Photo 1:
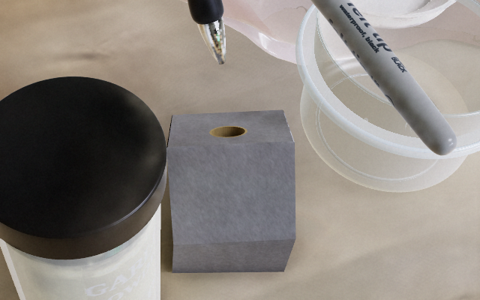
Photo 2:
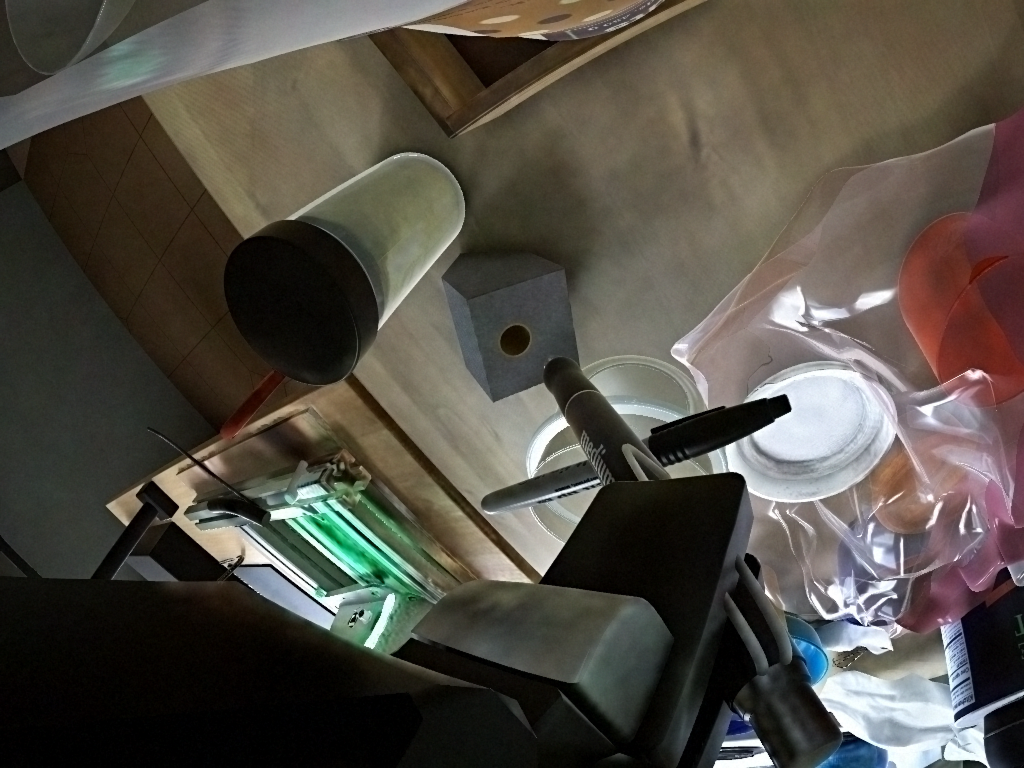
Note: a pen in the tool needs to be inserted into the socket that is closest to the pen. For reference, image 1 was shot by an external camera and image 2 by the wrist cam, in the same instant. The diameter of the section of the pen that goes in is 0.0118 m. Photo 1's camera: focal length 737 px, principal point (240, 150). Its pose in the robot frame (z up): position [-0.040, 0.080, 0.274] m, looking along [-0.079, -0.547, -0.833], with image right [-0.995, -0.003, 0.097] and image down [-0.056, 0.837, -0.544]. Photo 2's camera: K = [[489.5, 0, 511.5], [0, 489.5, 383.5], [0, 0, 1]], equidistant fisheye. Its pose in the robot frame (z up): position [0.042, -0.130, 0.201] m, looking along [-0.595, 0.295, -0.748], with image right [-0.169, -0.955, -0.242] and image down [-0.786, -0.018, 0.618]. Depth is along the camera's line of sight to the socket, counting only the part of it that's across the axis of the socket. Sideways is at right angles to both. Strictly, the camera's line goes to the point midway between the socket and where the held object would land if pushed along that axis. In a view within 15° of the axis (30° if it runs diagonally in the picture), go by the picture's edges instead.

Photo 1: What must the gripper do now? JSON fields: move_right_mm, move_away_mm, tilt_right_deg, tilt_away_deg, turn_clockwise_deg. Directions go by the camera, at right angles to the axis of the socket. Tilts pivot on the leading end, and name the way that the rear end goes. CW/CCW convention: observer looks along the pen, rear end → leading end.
{"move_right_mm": 1.3, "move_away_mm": -3.0, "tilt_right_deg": 12, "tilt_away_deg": 14, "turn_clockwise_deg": 0}
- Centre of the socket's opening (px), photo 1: (228, 131)
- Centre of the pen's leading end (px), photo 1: (221, 62)
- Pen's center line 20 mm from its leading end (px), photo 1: (207, 12)
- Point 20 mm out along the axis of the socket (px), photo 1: (226, 79)
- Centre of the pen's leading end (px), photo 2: (550, 359)
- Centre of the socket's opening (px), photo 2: (515, 340)
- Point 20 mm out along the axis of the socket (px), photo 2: (536, 359)
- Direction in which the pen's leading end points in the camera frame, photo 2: [-0.10, -0.29, 0.95]
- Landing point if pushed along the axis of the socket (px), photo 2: (521, 335)
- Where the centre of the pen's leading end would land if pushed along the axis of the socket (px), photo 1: (224, 129)
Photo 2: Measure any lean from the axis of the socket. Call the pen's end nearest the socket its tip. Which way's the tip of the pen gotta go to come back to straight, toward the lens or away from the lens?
Toward
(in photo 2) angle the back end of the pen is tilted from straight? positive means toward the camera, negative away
+18°
